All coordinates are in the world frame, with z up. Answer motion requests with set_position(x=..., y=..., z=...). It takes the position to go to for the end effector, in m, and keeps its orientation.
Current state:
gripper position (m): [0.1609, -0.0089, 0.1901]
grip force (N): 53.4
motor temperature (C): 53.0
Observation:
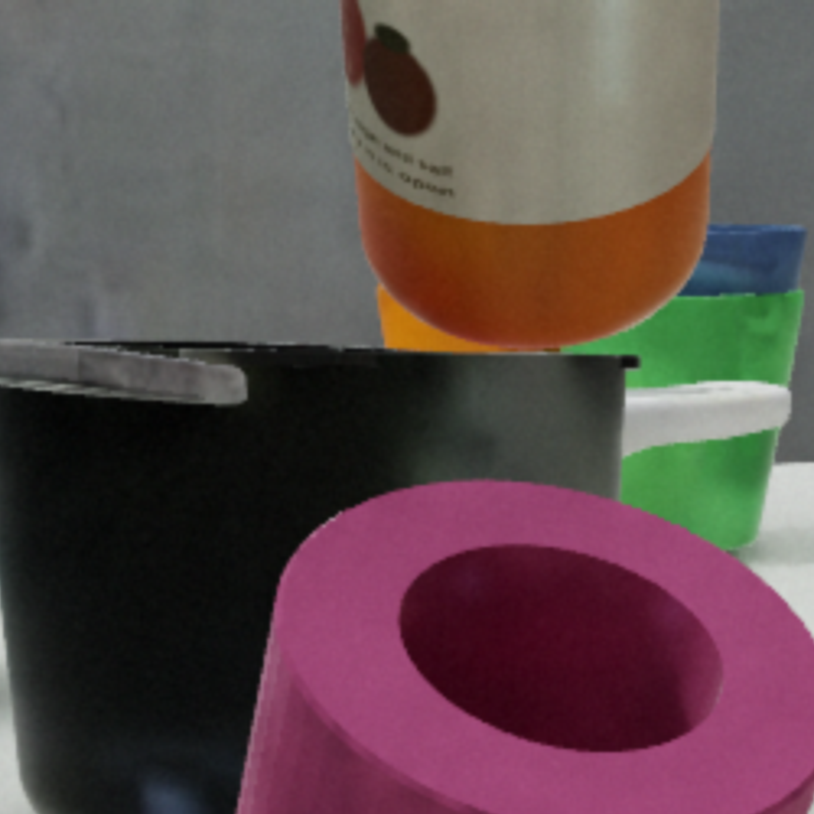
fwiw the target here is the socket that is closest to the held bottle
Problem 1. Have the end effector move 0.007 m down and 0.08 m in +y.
set_position(x=0.1609, y=0.0711, z=0.1831)
